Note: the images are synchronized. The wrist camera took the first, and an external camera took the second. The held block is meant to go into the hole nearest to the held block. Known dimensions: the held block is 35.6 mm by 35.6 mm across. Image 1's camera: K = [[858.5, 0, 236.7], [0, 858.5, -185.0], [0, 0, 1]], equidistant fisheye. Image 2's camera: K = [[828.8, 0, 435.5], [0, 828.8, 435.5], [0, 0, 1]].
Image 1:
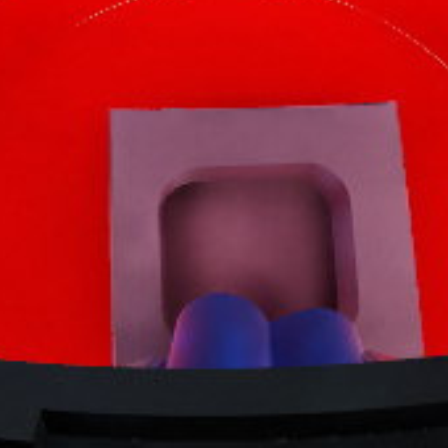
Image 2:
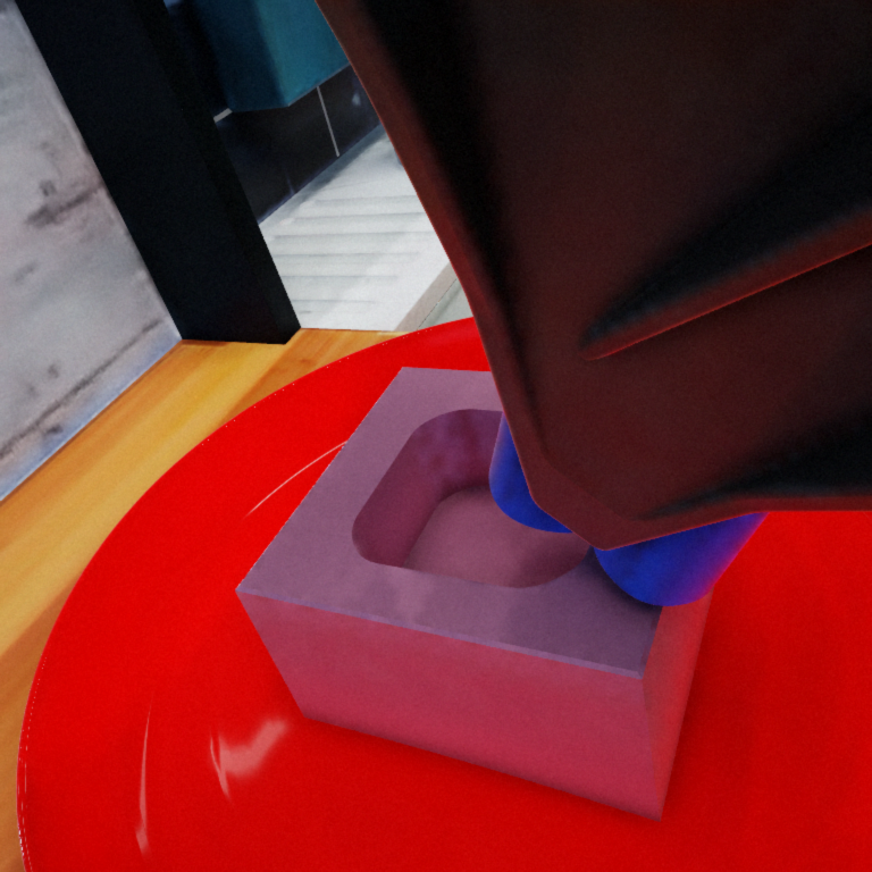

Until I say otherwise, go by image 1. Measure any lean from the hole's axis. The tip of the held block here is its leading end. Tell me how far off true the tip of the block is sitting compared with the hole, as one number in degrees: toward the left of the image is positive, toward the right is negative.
-6°

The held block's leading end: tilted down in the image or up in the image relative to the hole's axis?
Up

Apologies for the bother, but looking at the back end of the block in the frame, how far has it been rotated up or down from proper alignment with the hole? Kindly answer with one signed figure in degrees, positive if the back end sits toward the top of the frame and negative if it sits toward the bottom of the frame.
-23°

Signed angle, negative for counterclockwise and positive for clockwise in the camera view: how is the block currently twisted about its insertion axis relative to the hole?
13°

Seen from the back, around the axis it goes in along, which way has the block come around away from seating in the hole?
Clockwise

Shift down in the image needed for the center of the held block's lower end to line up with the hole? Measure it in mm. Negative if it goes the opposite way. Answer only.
-26.0

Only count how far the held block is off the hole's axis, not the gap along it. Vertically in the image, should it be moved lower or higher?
Higher

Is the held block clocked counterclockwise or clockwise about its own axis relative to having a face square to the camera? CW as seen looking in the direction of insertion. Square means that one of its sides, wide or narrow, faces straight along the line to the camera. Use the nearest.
Clockwise

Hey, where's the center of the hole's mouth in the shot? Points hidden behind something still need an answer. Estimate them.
[259, 257]

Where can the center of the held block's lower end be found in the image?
[258, 379]

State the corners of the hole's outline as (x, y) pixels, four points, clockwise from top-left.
[157, 166], [346, 159], [363, 343], [164, 357]

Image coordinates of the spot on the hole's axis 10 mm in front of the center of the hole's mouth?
[266, 253]

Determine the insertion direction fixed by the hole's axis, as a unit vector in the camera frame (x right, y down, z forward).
[-0.11, 0.56, 0.82]

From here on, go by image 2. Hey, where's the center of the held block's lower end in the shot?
[630, 474]

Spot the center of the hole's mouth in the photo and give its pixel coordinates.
[488, 486]

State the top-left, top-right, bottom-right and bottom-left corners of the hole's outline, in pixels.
[430, 405], [637, 422], [569, 598], [330, 554]

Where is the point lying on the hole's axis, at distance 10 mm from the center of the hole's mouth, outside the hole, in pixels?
[477, 441]

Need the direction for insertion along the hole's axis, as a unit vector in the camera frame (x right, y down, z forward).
[0.22, 0.78, 0.59]

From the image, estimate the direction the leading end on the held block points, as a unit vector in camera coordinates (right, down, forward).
[-0.08, 0.60, 0.80]

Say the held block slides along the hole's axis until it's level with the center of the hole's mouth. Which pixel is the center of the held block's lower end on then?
[635, 517]

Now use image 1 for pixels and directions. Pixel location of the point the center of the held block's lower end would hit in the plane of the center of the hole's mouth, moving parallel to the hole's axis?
[252, 377]
